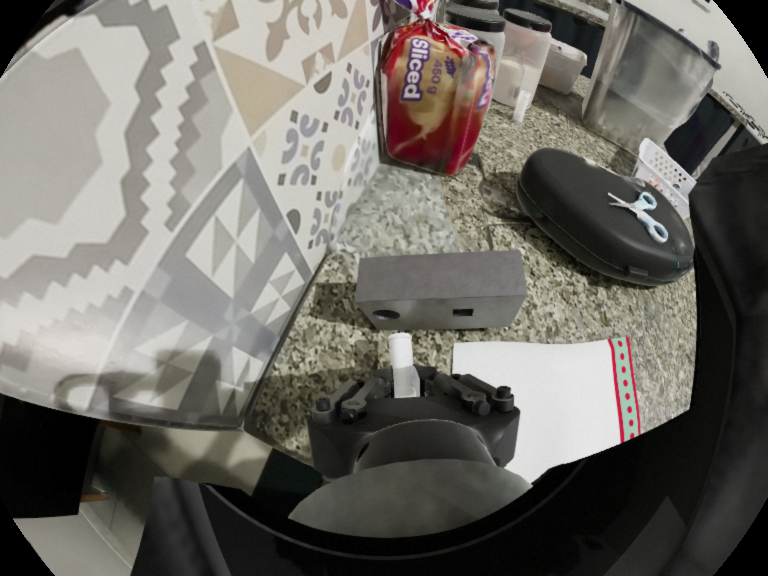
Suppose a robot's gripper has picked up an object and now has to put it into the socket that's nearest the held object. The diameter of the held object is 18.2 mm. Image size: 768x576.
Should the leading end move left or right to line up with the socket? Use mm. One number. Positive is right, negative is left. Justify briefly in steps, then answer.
Leading end at (399, 336), socket at (386, 314)
Gap along the axis ≈ 16.4 mm
Pushed straight in, it lands at (400, 316)
Its miss has a component of 14.6 px right
Scale that way ≈ 1.24 px/mm
Offset = 14.6 / 1.24 = 11.8 mm
Answer: -11.8

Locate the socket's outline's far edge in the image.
(386, 319)

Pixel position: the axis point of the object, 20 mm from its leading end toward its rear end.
(401, 360)

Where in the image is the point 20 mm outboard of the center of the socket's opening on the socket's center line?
(384, 338)

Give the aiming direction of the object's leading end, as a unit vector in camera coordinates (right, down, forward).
[-0.06, -0.89, 0.45]

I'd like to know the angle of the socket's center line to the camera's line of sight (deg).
70

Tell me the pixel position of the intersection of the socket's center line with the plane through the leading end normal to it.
(384, 334)

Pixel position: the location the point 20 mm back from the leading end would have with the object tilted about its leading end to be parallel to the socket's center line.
(398, 360)
